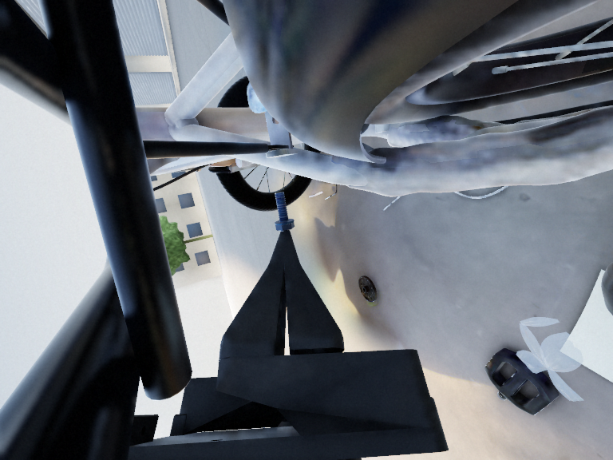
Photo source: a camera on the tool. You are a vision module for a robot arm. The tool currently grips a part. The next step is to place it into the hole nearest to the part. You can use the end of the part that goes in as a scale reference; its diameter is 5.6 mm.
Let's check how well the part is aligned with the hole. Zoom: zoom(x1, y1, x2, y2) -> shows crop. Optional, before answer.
zoom(230, 130, 340, 240)
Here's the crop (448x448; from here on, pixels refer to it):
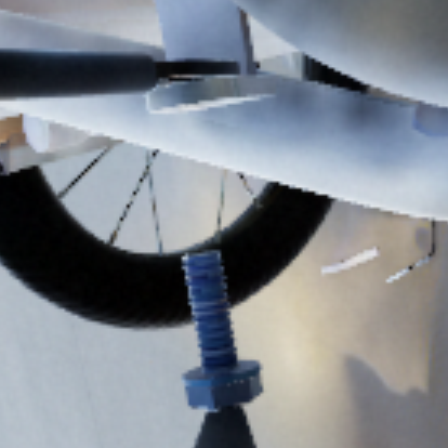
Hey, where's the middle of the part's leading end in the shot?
(201, 254)
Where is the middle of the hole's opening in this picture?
(192, 105)
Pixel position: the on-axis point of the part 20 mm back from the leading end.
(224, 388)
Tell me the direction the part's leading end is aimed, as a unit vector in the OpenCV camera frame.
[-0.15, -0.96, -0.24]
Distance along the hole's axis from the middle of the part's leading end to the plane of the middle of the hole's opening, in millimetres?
20.3 mm
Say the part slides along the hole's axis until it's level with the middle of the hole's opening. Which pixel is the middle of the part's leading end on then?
(176, 108)
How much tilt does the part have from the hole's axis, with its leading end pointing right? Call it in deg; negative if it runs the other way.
0
